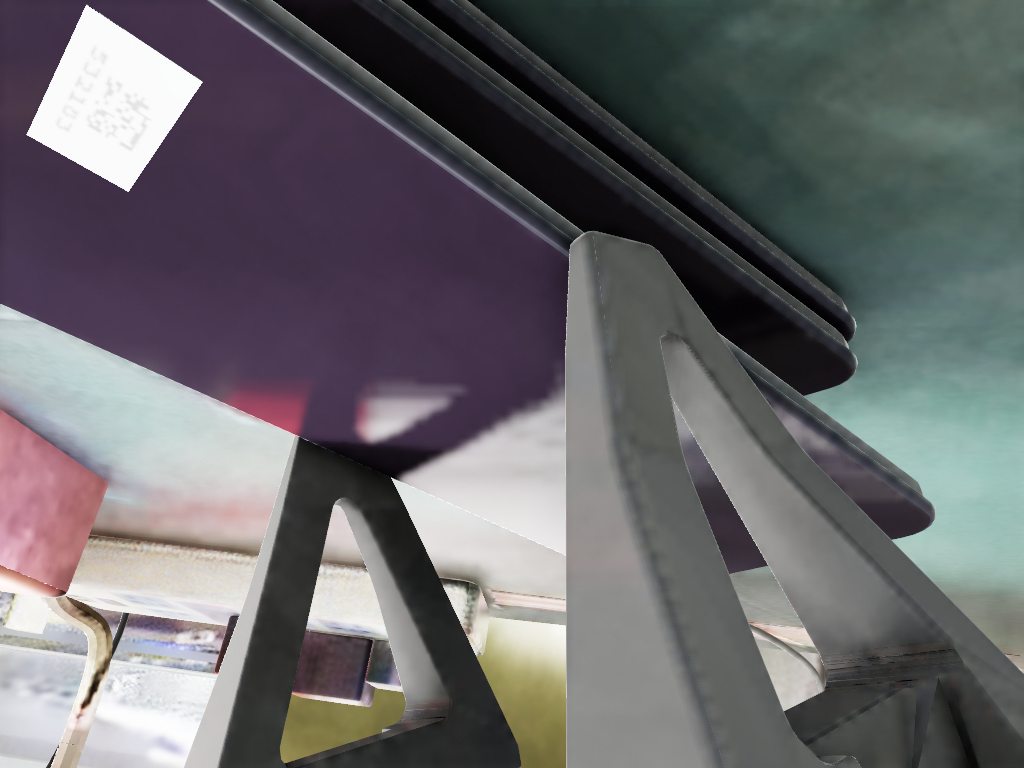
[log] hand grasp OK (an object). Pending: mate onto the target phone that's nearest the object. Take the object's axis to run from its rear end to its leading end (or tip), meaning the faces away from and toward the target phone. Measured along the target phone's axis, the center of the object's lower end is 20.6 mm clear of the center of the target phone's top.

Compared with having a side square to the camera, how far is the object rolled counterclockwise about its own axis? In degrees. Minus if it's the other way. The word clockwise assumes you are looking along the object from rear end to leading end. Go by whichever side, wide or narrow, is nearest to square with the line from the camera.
-35
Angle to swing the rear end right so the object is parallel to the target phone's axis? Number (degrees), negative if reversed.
0
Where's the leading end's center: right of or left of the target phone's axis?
Right
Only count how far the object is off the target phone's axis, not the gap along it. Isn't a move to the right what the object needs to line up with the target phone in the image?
No
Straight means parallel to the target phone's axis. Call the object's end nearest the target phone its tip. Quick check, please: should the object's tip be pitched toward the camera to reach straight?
Yes
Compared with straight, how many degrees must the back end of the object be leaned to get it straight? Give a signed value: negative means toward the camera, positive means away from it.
+6°
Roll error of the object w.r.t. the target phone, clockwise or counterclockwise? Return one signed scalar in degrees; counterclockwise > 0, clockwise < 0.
-1
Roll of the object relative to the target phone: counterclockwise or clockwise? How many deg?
1° clockwise
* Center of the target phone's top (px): [442, 261]
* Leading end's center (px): [496, 368]
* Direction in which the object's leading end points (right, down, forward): [0.12, -0.84, 0.53]
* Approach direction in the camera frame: [0.13, -0.88, 0.45]
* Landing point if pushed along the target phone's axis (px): [512, 271]
